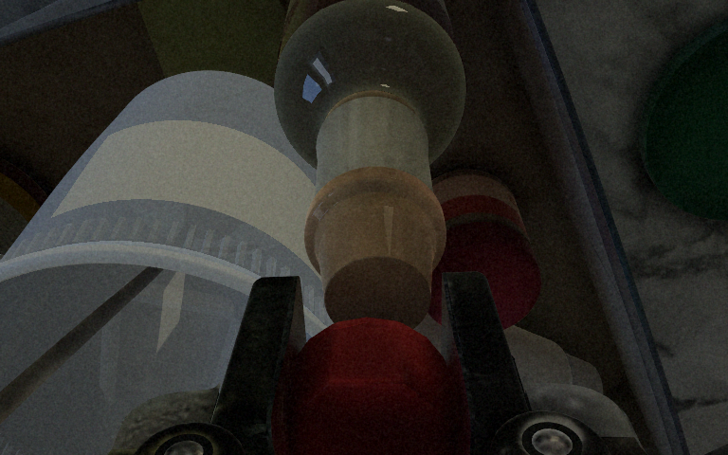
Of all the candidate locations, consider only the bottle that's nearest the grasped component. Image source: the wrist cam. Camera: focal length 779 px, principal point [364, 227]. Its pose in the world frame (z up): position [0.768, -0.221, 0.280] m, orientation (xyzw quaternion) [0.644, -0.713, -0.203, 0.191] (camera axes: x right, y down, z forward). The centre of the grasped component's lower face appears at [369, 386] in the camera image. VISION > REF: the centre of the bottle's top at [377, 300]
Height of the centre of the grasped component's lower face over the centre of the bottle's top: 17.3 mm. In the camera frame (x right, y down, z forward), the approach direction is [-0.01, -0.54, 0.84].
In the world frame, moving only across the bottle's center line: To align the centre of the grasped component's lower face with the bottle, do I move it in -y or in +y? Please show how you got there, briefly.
Move right ≈ 1.7 mm, along [-0.07, -1.00, 0.00]
Move away from the camera ≈ -2.6 mm, along [-1.00, 0.07, 0.00]
y: 1.7 × -1.0 + -2.6 × 0.07 = -1.9 mm
=> -y
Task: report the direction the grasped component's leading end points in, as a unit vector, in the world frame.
[-0.14, 0.00, -0.99]
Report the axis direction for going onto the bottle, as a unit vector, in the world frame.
[0.00, 0.00, -1.00]
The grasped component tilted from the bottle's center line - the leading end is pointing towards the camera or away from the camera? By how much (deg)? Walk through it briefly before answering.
Leading end at [369, 386]
10 mm back along its center line: [370, 430]
If it were straight, that would be at [371, 438]
The difference has a component of 7.1 px towards the camera
At about 5.15 px/mm, that's 7.1 / 5.15 = 1.4 mm
Its back end leans asin(1.4 / 10) = 8° that way, so its leading end points away from the camera
=> away, 8 degrees
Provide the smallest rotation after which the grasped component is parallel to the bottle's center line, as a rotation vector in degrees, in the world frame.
[0, -8, 0]
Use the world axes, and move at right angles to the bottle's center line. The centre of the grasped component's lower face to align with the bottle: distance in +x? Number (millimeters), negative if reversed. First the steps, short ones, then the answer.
Move right ≈ 1.7 mm, along [-0.07, -1.00, 0.00]
Move away from the camera ≈ -2.6 mm, along [-1.00, 0.07, 0.00]
x: 1.7 × -0.07 + -2.6 × -1.0 = 2.5 mm
=> 2.5
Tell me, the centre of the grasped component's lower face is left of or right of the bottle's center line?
left
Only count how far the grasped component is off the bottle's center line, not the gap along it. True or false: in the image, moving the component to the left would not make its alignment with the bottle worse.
False
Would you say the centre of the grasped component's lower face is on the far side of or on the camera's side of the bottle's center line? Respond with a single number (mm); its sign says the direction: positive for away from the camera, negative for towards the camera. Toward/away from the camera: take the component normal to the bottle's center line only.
2.6
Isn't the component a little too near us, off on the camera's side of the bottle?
No
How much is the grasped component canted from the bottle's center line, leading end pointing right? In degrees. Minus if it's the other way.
1
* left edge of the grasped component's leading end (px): [288, 388]
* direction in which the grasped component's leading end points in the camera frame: [0.00, -0.41, 0.91]
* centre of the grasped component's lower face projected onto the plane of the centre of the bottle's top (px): [368, 313]
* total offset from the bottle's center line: 3.1 mm
